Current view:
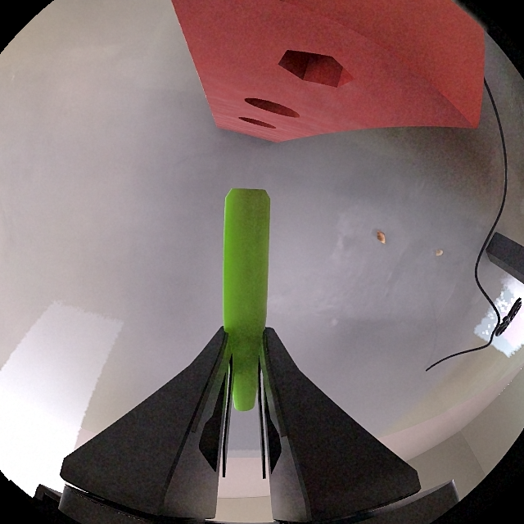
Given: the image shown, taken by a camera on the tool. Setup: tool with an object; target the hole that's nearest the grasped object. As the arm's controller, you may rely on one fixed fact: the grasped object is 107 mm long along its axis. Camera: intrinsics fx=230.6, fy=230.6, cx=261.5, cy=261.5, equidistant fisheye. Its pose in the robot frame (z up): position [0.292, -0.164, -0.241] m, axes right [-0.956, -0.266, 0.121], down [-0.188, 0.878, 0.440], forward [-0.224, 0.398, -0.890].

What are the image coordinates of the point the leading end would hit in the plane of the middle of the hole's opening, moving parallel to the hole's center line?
(272, 105)
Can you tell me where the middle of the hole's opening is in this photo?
(272, 107)
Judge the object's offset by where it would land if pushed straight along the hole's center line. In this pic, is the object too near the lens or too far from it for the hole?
Too near
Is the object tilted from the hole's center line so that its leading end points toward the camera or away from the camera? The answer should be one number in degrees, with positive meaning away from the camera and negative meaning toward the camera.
8
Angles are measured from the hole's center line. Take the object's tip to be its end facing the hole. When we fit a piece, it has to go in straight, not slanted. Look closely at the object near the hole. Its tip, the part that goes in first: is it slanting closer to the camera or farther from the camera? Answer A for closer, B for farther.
B
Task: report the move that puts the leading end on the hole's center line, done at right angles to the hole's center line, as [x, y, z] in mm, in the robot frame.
[-0.6, 0.0, -3.4]
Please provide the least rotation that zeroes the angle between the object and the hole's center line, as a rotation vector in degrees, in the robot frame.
[-9, 0, -12]
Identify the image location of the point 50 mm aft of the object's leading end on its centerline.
(245, 318)
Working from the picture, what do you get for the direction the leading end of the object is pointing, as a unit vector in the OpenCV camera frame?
[0.04, -0.96, -0.29]
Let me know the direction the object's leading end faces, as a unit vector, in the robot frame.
[0.20, -0.97, -0.16]
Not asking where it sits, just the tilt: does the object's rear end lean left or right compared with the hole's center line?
right
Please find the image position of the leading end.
(248, 189)
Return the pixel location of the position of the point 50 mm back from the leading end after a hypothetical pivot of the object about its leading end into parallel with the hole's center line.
(220, 306)
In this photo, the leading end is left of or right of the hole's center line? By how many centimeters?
left, 0.03 cm
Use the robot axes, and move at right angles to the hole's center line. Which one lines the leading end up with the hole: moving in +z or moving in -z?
-z
